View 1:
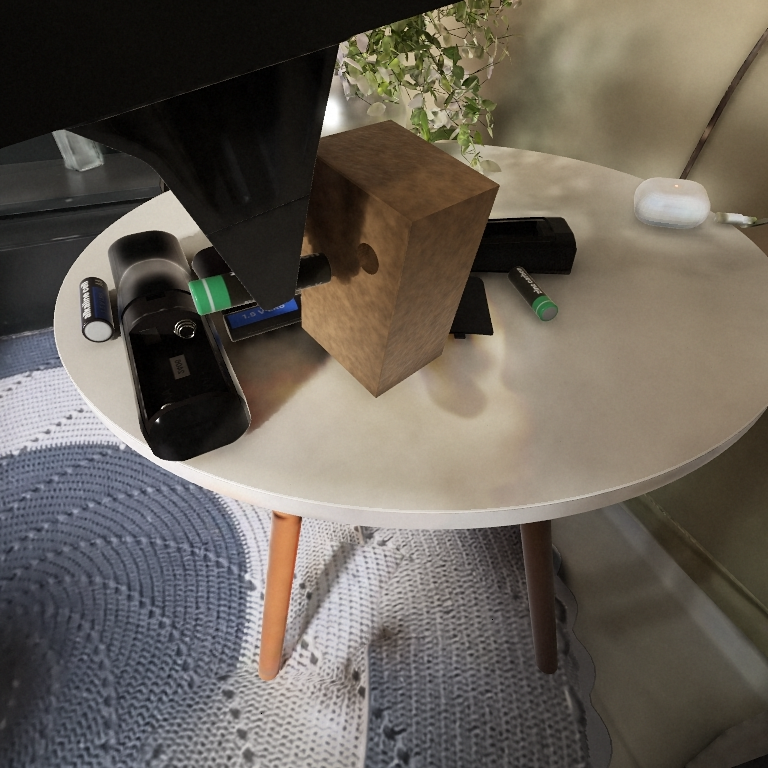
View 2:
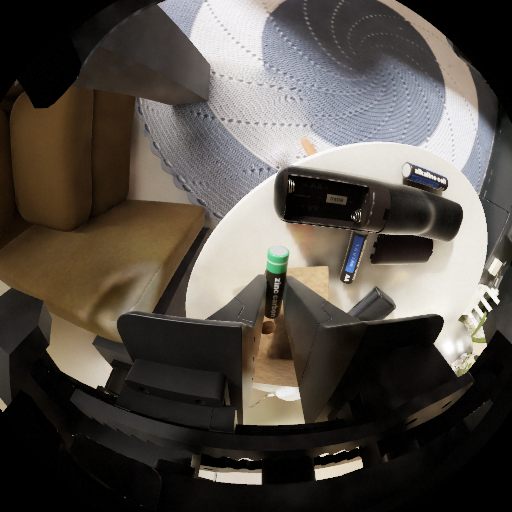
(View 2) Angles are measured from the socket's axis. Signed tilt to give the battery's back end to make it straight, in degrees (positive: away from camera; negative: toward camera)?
+5°

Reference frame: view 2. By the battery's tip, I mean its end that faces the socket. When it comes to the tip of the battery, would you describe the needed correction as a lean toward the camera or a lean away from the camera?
Toward

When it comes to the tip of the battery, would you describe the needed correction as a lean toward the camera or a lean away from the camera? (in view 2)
Toward

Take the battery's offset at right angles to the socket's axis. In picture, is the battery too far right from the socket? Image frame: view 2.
Yes

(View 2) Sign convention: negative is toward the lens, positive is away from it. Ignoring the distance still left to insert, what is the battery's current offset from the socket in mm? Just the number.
-1.3

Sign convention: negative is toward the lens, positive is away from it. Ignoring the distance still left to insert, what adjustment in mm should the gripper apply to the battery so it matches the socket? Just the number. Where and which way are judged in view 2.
1.3

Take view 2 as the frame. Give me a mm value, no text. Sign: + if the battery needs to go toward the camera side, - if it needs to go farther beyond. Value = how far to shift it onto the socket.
-1.3

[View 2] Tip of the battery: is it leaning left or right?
Left.

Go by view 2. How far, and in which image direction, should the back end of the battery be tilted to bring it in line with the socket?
14° to the left
